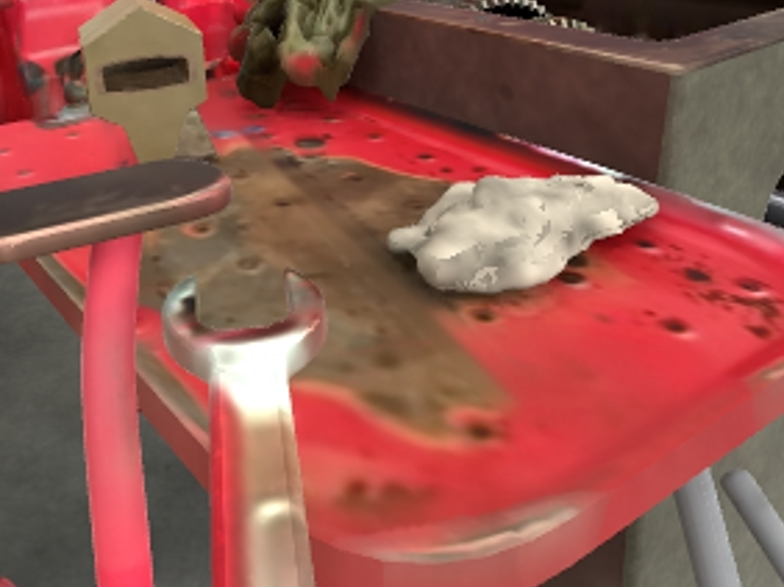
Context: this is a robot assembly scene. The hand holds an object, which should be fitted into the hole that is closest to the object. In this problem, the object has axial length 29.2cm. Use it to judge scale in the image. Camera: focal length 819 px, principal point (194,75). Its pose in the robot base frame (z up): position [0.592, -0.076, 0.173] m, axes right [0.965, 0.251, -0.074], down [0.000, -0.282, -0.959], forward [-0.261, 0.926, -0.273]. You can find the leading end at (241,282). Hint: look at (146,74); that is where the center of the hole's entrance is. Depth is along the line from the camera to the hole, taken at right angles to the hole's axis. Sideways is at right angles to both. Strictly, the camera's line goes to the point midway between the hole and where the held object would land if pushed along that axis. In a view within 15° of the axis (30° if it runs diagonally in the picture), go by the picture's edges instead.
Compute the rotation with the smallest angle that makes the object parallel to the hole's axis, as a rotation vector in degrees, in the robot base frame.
[-1, -1, 11]

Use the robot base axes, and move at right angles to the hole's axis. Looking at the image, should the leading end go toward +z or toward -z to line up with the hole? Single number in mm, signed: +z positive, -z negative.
-4
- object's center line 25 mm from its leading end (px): (245,350)
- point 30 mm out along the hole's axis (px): (154,91)
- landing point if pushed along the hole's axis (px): (140,66)

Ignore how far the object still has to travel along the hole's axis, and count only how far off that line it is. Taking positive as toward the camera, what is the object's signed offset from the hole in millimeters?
+5 mm

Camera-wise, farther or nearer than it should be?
Nearer

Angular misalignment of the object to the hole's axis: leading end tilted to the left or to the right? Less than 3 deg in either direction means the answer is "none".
right

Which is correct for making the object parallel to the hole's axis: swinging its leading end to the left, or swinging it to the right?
left
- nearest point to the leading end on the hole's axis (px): (252,297)

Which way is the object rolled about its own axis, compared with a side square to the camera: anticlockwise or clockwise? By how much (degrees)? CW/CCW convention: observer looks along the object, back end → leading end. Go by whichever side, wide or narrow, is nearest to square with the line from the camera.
1 deg anticlockwise
